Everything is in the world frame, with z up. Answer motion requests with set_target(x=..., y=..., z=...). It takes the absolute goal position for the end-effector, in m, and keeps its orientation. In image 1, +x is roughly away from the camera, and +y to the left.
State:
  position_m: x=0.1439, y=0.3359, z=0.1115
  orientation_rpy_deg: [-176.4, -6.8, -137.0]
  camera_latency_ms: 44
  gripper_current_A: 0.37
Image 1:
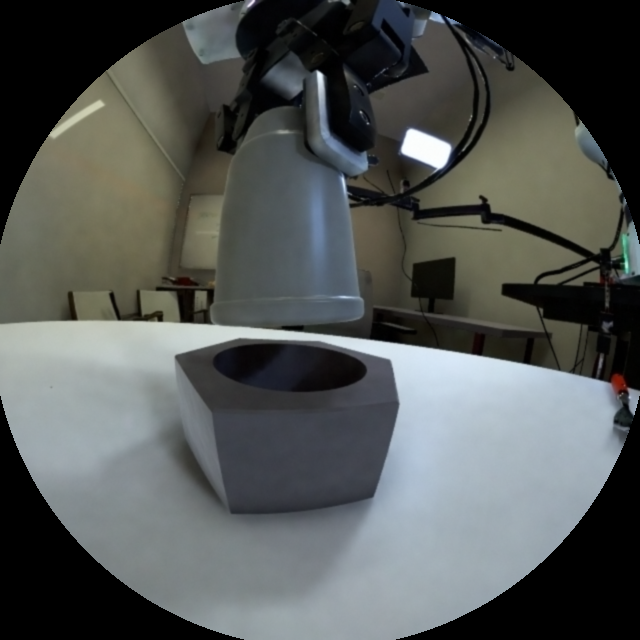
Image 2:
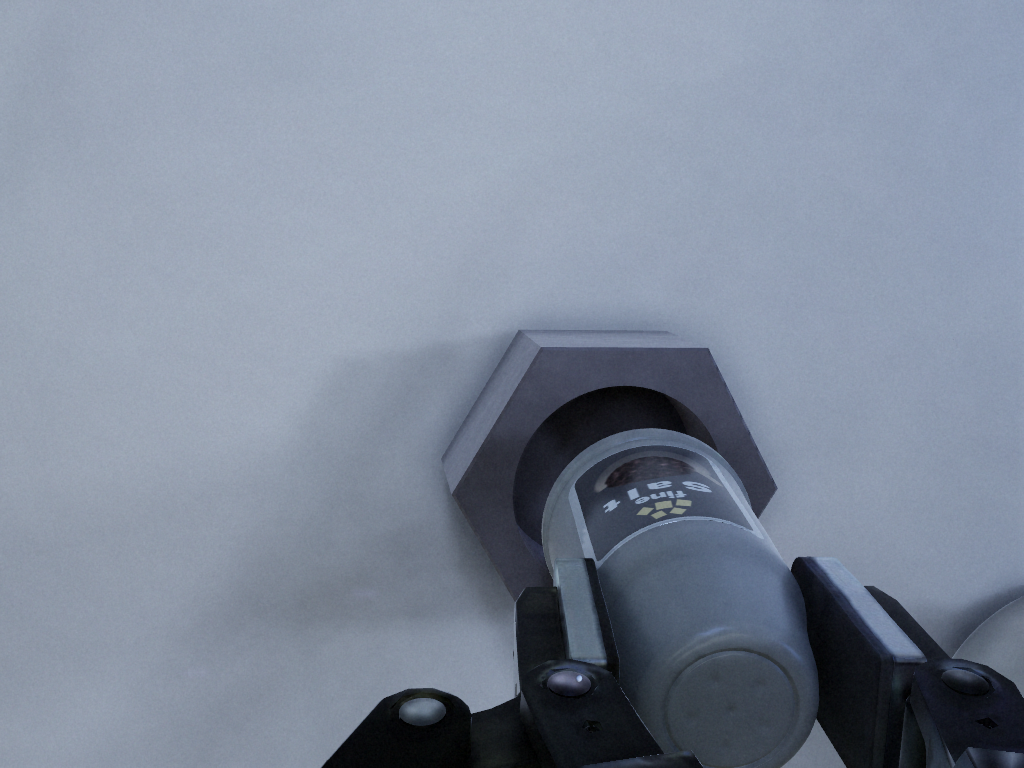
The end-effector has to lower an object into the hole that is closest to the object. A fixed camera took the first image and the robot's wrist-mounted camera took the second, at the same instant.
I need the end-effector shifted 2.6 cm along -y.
set_target(x=0.1439, y=0.3099, z=0.1115)
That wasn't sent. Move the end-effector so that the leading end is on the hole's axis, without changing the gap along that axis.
set_target(x=0.1479, y=0.3346, z=0.1115)
